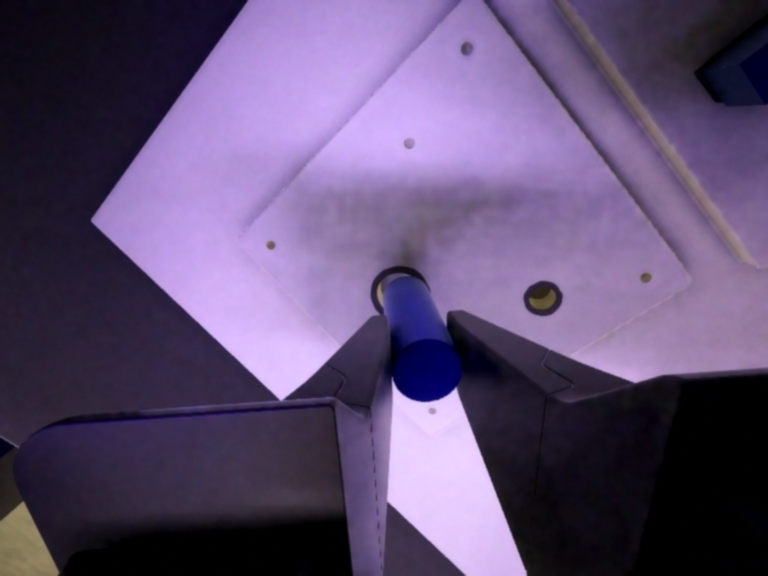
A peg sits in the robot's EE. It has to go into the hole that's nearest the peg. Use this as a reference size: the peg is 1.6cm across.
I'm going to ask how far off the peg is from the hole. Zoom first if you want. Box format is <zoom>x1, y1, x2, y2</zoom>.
<zoom>300, 200, 500, 400</zoom>
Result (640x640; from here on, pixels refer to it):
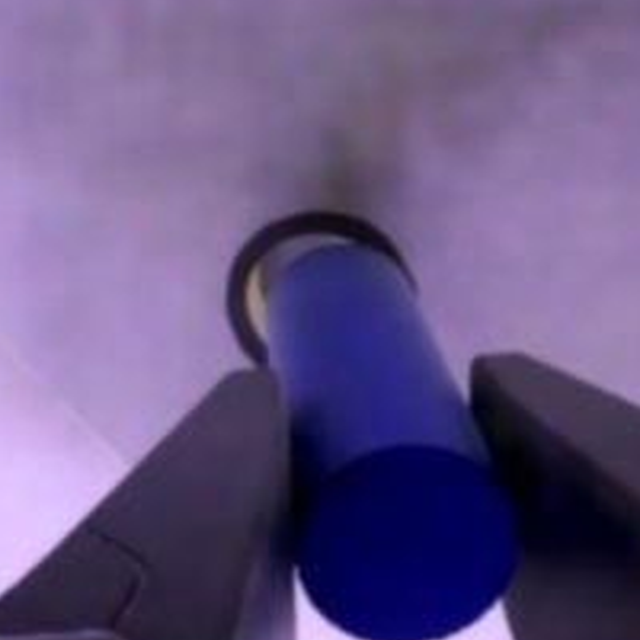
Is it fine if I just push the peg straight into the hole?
No. Swing the peg's rear end 11° left and 7° farther from the camera, pivoting on its leading end. Shift the peg 2 mm left and 4 mm farther from the camera. Then guide it straight in.
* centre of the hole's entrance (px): x=320, y=304
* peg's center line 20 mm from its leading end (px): x=361, y=387
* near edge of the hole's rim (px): x=341, y=237
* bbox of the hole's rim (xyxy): [245, 234, 395, 373]
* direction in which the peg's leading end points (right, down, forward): [-0.05, -0.31, 0.95]
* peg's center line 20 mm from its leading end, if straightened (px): x=314, y=401
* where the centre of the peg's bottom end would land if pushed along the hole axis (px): x=350, y=279
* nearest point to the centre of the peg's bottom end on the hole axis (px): x=308, y=341
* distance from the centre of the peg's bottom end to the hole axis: 5 mm
